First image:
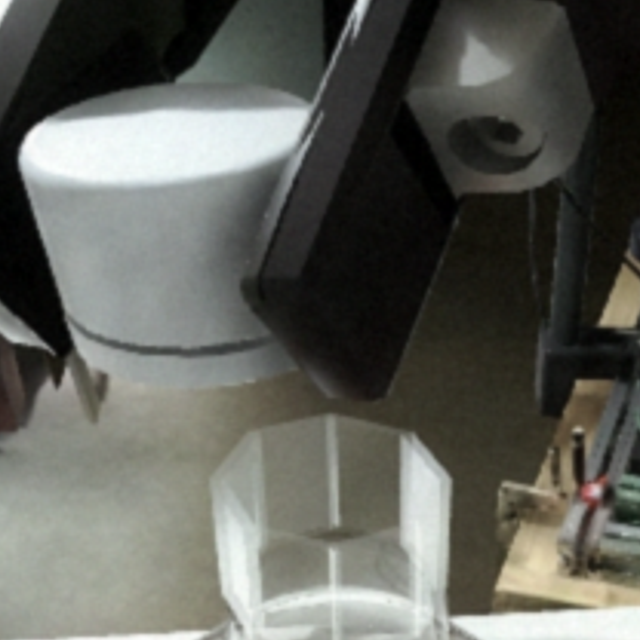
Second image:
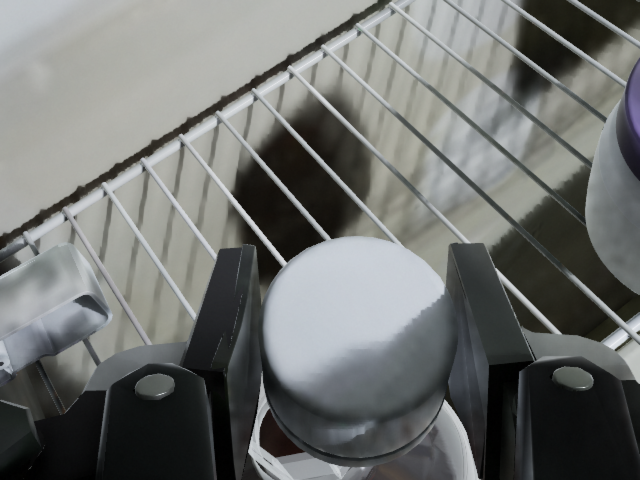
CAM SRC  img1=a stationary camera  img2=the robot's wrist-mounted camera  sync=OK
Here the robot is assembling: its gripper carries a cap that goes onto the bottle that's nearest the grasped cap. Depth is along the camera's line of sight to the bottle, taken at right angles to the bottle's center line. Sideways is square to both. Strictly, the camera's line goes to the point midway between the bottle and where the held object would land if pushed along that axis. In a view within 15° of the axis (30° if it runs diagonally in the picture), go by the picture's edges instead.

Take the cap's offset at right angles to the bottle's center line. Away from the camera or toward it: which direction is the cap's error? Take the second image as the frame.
Toward the camera.
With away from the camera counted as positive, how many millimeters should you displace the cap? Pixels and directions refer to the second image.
7.5 mm
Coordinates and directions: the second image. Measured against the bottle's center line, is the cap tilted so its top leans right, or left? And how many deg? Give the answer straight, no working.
7 deg right
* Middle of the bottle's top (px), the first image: (332, 476)
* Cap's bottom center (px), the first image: (223, 317)
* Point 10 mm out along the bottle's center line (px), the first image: (329, 401)
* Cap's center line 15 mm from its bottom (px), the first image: (194, 182)
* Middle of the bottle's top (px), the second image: (292, 396)
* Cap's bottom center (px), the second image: (354, 373)
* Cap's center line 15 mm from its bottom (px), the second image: (353, 337)
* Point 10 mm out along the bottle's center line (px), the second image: (281, 378)
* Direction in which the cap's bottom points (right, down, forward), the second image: [0.05, 0.53, 0.85]
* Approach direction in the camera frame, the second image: [0.17, 0.51, 0.84]
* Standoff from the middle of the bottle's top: 15.2 mm
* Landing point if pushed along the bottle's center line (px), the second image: (365, 403)
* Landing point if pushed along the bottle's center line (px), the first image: (234, 434)
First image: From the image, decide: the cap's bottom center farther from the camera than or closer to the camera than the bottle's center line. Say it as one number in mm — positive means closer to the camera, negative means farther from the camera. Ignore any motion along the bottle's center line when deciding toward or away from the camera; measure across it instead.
-9.2
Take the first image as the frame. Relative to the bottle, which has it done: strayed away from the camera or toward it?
away
